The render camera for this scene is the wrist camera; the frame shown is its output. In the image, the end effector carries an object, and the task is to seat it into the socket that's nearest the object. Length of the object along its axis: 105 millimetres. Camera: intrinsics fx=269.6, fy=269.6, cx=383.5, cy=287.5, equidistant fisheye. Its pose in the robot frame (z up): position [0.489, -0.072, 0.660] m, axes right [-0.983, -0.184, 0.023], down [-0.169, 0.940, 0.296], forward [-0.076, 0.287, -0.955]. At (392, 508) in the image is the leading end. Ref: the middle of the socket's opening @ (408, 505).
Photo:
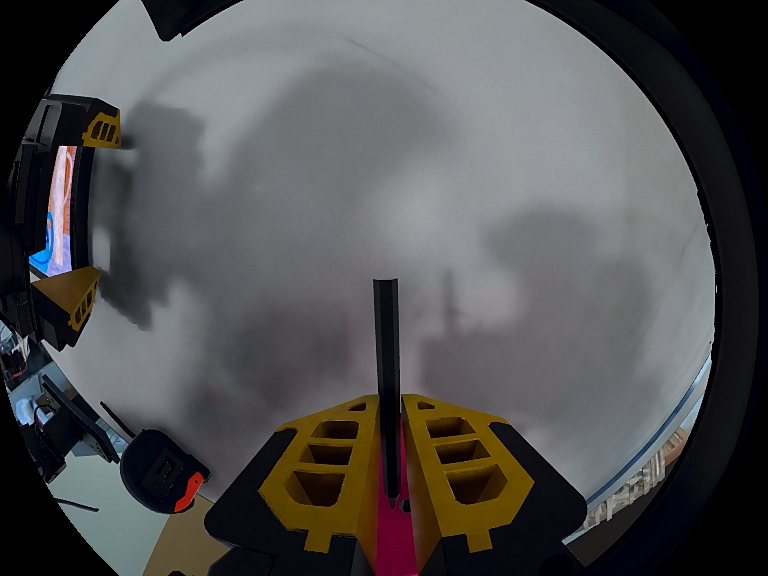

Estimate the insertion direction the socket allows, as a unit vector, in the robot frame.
[-0.21, 0.98, 0.00]
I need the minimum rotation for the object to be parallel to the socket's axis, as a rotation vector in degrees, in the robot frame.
[-9, -2, 0]
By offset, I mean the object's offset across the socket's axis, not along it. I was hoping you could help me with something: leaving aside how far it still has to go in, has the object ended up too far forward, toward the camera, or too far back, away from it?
forward
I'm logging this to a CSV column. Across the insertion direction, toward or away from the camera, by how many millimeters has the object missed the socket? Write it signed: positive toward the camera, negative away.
4
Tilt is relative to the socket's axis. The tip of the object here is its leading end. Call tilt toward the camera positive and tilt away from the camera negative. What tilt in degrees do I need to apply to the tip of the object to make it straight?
-9°
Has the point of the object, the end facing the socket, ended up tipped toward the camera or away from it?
Toward the camera
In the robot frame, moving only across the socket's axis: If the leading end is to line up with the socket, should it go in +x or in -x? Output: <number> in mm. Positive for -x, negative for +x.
8
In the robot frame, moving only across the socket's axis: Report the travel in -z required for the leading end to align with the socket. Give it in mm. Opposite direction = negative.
3
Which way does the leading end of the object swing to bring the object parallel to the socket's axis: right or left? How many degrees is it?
Left, 1 degree
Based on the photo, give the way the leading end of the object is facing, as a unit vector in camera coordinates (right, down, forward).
[0.04, 0.99, 0.14]
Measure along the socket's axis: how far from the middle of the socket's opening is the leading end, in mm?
5 mm
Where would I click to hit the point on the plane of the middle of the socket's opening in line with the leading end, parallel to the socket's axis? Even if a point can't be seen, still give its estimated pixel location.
(392, 512)
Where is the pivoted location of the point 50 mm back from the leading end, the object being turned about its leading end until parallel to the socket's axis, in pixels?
(392, 446)
